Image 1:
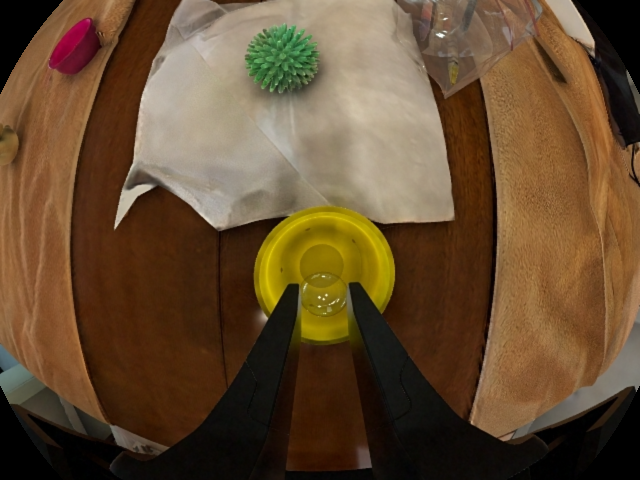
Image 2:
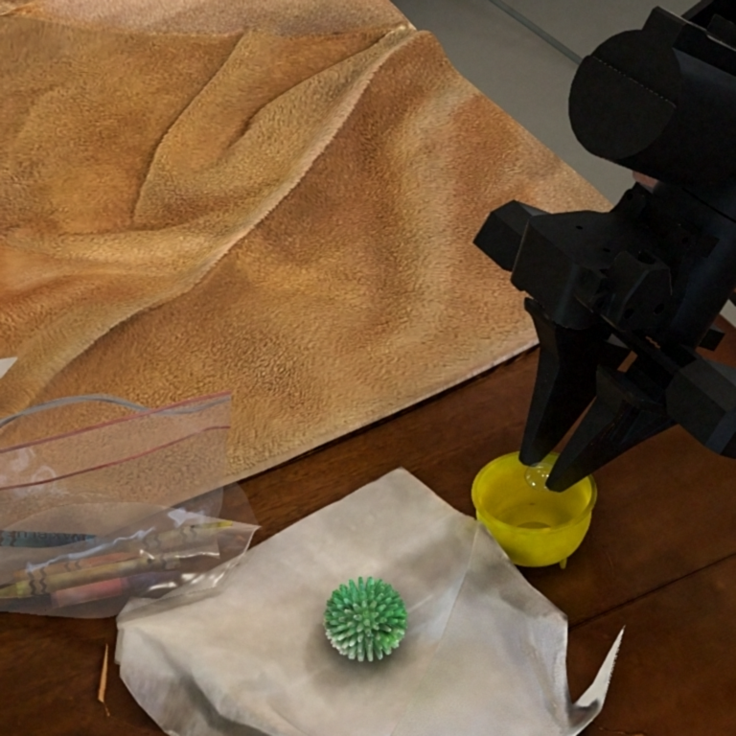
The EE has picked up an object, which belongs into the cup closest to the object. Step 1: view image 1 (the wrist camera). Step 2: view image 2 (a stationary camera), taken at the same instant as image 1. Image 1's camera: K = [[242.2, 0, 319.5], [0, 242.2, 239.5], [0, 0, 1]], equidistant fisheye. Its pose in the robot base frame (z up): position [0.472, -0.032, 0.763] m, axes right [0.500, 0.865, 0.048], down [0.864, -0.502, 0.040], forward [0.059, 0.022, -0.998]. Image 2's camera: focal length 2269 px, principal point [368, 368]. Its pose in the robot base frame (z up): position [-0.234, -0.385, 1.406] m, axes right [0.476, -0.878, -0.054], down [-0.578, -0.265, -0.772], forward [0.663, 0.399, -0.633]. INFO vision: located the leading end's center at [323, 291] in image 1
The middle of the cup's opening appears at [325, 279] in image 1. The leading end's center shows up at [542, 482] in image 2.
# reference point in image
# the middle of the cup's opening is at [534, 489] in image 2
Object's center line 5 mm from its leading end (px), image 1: [324, 297]
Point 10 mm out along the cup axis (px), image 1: [327, 285]
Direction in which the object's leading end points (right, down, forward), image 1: [-0.07, -0.21, 0.98]
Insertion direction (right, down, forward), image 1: [-0.05, -0.04, 1.00]
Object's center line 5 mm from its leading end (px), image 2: [544, 473]
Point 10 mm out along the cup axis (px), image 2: [533, 474]
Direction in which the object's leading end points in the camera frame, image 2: [-0.08, 0.84, 0.54]
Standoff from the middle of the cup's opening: 3.7 mm
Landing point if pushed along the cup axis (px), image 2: [542, 487]
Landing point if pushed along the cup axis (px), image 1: [322, 289]
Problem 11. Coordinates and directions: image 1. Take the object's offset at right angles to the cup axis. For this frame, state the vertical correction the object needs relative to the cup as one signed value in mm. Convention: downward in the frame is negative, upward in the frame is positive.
+4.2 mm
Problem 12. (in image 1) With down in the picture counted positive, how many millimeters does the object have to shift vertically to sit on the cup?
-4.2 mm
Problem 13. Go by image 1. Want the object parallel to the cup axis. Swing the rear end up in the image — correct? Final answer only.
Yes
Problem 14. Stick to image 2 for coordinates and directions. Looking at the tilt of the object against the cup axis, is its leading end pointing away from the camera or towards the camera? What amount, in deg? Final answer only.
Towards, 7°
